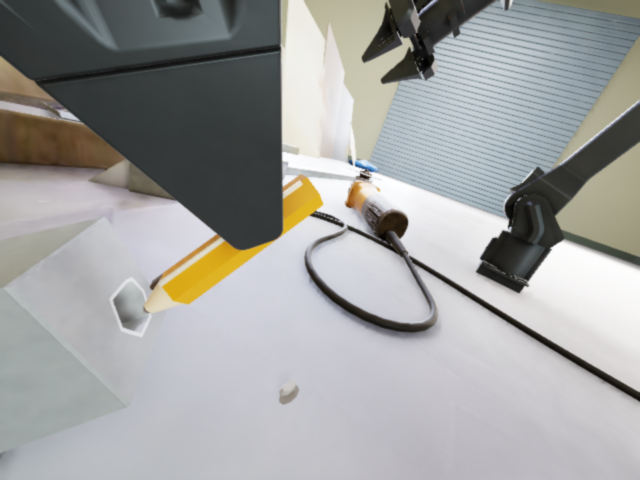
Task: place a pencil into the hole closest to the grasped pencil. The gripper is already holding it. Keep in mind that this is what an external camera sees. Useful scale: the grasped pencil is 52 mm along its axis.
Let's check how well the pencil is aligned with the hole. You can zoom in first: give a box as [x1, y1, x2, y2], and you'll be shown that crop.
[10, 180, 250, 420]
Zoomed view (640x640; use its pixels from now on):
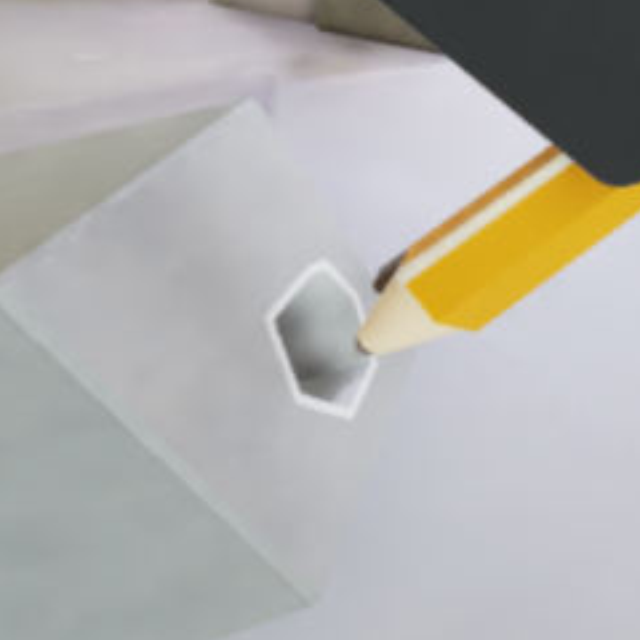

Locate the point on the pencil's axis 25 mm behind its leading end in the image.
[577, 191]

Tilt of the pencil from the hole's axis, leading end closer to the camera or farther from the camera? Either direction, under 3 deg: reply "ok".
Farther

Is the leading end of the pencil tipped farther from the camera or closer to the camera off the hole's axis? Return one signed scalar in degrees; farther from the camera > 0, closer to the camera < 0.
+7

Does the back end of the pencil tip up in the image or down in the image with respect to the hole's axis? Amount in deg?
Up, 21 deg

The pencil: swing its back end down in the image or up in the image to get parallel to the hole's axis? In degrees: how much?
Down, 21 deg

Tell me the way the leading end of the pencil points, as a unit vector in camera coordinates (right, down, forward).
[-0.80, 0.60, -0.08]

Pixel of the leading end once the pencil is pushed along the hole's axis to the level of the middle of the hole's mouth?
[302, 371]

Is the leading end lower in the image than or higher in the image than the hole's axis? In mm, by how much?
Lower, 2 mm

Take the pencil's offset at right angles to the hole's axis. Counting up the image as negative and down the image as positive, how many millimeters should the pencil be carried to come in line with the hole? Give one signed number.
-2 mm

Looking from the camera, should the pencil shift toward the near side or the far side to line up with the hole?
Far side

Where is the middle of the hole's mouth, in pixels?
[328, 338]

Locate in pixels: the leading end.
[349, 357]

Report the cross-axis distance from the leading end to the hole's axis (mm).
5 mm
